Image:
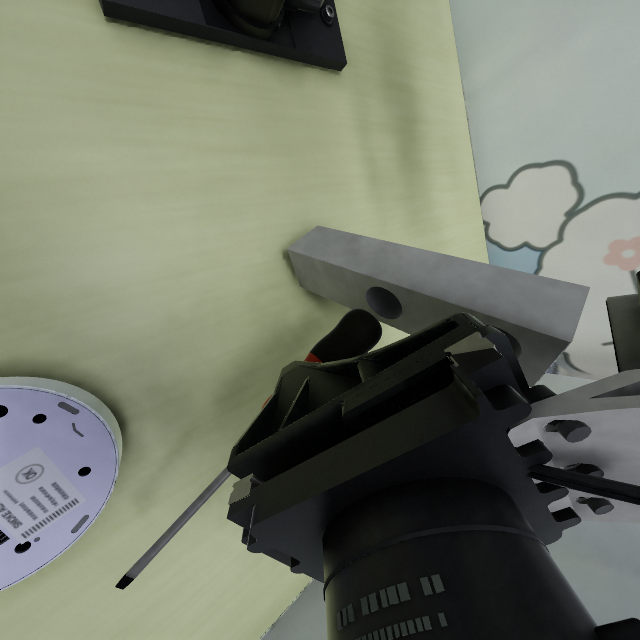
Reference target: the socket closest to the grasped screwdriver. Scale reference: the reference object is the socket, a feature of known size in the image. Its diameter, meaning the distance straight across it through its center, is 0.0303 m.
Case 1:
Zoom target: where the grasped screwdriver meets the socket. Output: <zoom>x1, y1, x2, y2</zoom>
<zoom>330, 260, 440, 370</zoom>
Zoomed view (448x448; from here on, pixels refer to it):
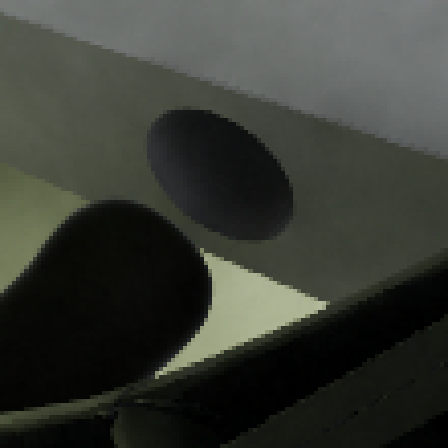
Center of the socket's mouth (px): x=216, y=177
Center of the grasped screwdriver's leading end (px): x=167, y=236
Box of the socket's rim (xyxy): [145, 108, 294, 241]
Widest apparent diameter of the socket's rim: 171 px
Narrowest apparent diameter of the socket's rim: 103 px
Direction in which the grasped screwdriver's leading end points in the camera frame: [0.69, -0.69, 0.23]
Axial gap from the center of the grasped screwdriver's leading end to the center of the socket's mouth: 16.3 mm
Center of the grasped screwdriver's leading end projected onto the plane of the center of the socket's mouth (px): x=217, y=178
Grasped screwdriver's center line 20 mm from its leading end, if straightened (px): x=99, y=314
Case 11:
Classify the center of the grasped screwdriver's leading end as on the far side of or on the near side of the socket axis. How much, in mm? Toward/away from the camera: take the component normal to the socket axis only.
0.1 mm to the far side
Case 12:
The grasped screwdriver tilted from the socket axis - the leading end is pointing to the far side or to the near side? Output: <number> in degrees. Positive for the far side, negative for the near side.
-11
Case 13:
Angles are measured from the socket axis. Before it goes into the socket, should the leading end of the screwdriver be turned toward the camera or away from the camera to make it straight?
away
